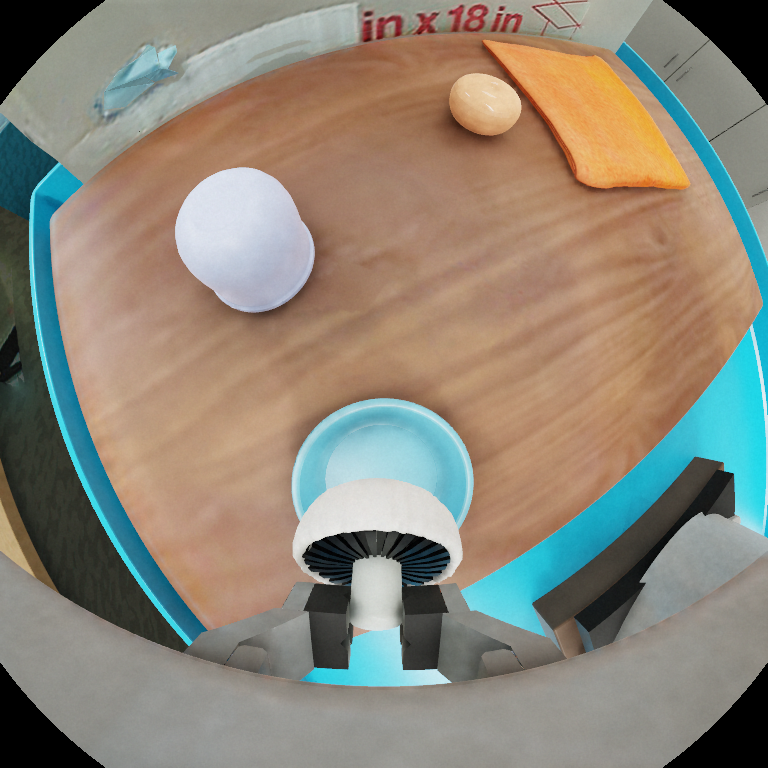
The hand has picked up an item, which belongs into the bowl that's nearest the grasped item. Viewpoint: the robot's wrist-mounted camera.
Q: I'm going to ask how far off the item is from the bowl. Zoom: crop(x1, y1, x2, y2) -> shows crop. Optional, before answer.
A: crop(230, 270, 610, 650)
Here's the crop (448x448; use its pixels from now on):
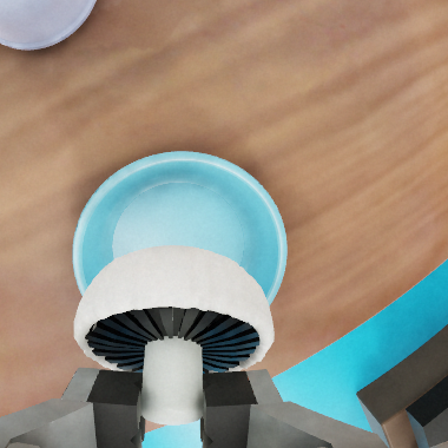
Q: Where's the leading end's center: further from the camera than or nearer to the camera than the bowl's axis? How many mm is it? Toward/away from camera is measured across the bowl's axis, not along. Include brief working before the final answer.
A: Leading end at x=174, y=285, bowl at x=181, y=261
Gap along the axis ≈ 28.8 mm
Pushed straight in, it lands at x=170, y=252
Its miss has a component of 11.7 px nearer to the camera
Scale that way ≈ 2.85 px/mm
Offset = 11.7 / 2.85 = 4.1 mm
Final answer: Nearer, 4.1 mm
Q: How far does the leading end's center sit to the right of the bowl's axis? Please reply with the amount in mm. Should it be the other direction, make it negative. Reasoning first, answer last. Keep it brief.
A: Leading end at x=174, y=285, bowl at x=181, y=261
Gap along the axis ≈ 28.8 mm
Pushed straight in, it lands at x=170, y=252
Its miss has a component of 9.8 px to the left
Scale that way ≈ 3.05 px/mm
Offset = 9.8 / 3.05 = 3.2 mm
Final answer: -3.2
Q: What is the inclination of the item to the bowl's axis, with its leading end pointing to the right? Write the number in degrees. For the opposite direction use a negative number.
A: 9
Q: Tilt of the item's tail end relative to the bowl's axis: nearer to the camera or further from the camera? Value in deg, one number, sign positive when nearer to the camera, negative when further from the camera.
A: -33
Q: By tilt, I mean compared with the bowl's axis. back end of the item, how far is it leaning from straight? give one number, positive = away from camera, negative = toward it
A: +33°
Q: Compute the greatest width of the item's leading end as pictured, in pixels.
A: 140 px
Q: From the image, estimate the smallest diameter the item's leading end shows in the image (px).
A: 77 px
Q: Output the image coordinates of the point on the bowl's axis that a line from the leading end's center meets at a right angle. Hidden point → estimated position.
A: x=190, y=296
